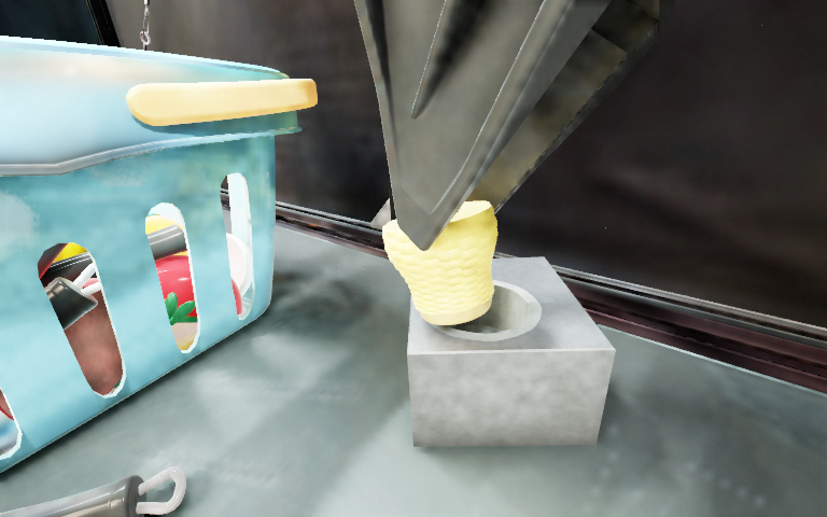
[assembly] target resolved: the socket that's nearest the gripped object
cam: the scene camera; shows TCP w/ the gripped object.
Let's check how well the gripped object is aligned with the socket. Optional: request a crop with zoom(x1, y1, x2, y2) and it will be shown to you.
zoom(270, 160, 550, 440)
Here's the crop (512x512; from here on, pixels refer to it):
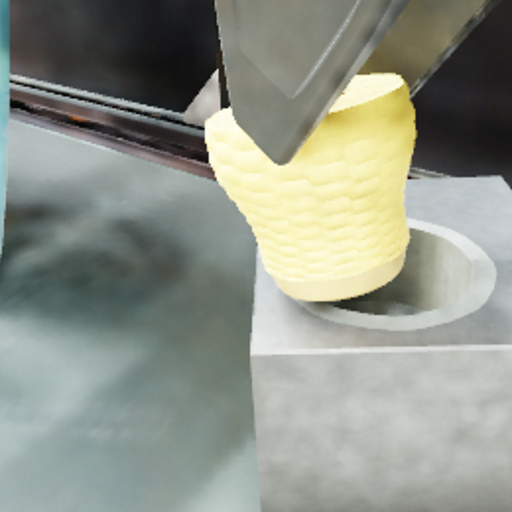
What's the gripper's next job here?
Tilt the gripped object's rear end 11° to the right and 6° nearer to the camera, pivoting on its leading end. Shift the gripped object 0.82 cm to the right and 1.02 cm further from the camera. Then slide it straight in.
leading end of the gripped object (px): [340, 271]
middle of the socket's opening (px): [381, 264]
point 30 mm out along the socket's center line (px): [384, 130]
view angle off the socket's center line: 59°
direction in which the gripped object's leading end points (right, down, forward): [0.23, 0.94, 0.26]
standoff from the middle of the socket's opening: 0.40 cm
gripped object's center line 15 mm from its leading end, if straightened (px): [340, 203]
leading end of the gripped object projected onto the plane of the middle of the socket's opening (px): [340, 289]
